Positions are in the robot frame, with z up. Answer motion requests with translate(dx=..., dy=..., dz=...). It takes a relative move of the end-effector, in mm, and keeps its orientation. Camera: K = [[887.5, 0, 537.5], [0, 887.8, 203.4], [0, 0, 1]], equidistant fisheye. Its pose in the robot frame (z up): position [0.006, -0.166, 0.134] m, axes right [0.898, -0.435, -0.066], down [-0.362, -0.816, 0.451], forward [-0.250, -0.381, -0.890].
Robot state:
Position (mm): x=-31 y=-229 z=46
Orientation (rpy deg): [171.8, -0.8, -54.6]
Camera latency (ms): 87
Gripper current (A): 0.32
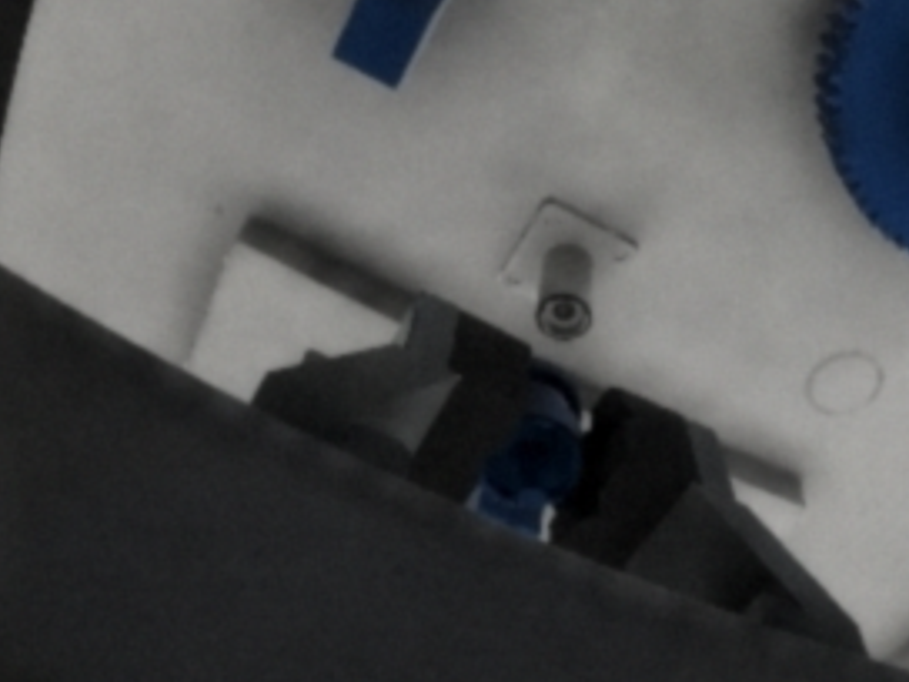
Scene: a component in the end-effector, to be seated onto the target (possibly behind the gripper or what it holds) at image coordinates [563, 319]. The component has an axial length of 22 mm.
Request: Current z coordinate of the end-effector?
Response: 46

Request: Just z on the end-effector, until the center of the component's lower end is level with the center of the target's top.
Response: translate(dx=0, dy=0, dz=-17)
